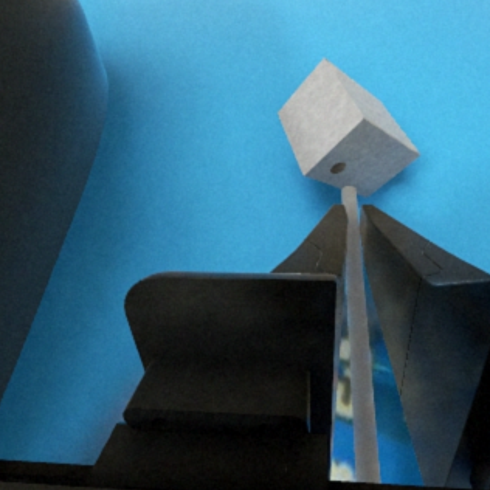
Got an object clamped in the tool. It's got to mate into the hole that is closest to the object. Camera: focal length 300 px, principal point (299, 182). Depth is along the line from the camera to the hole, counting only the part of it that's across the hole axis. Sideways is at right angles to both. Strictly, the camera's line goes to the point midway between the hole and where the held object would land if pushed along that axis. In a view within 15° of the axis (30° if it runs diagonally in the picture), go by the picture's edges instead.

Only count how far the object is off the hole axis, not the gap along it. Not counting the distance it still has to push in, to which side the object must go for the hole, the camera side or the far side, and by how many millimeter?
To the camera side, 4.2 mm.
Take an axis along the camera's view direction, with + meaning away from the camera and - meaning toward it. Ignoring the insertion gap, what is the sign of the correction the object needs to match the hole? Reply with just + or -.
-
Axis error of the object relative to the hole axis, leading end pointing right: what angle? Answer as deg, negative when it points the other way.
+19
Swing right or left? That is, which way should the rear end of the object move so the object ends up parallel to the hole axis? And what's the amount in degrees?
19 deg right
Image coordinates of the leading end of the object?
(348, 189)
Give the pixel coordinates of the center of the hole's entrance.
(338, 168)
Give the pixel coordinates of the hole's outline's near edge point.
(336, 163)
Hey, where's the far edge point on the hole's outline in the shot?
(340, 172)
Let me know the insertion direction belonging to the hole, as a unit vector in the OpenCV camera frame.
[-0.30, -0.76, 0.58]
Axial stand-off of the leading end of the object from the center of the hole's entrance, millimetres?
8.9 mm
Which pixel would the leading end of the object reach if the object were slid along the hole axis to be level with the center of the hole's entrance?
(340, 173)
